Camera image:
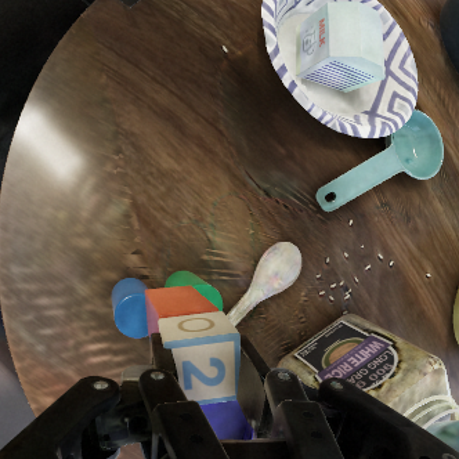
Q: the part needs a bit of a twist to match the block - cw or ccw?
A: cw
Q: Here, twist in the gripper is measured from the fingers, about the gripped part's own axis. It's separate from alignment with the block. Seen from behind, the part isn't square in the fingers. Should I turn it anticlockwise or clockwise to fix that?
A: clockwise
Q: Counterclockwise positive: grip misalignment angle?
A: +9°
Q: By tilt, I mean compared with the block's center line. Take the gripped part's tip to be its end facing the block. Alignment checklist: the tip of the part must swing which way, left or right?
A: left
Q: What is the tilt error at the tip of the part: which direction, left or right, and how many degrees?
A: Right, 4°
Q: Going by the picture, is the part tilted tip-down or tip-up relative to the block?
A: tip-up
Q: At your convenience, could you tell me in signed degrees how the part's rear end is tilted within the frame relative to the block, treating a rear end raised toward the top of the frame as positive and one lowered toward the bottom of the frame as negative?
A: -2°
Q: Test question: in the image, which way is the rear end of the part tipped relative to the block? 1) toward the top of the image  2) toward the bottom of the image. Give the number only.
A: 2
